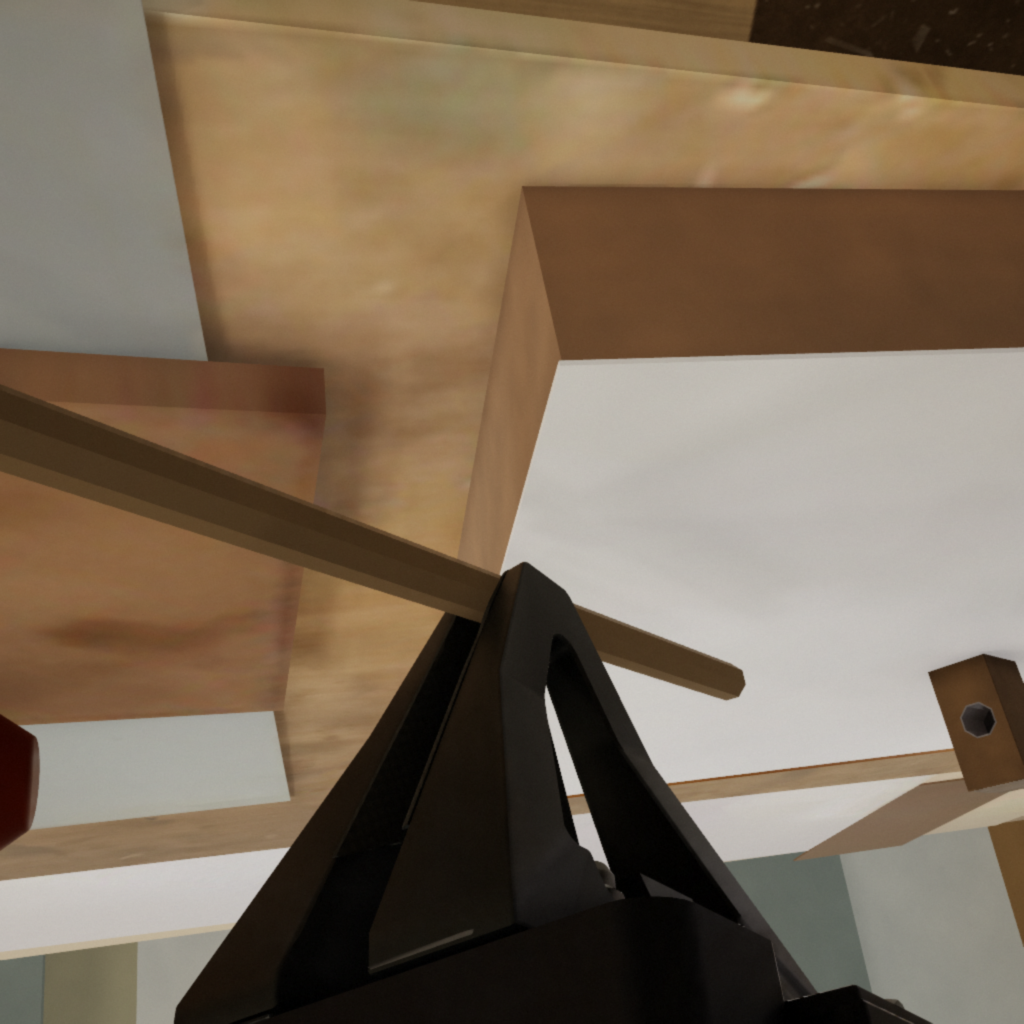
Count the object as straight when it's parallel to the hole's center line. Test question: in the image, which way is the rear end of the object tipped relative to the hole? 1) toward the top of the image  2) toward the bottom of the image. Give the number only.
1

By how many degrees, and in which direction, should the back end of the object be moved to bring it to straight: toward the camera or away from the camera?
11°, away from the camera

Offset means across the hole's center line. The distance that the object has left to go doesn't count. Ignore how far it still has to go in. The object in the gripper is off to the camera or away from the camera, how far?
Away from the camera, 3.2 mm.

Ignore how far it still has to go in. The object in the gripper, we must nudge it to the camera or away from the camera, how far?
To the camera, 3.2 mm.
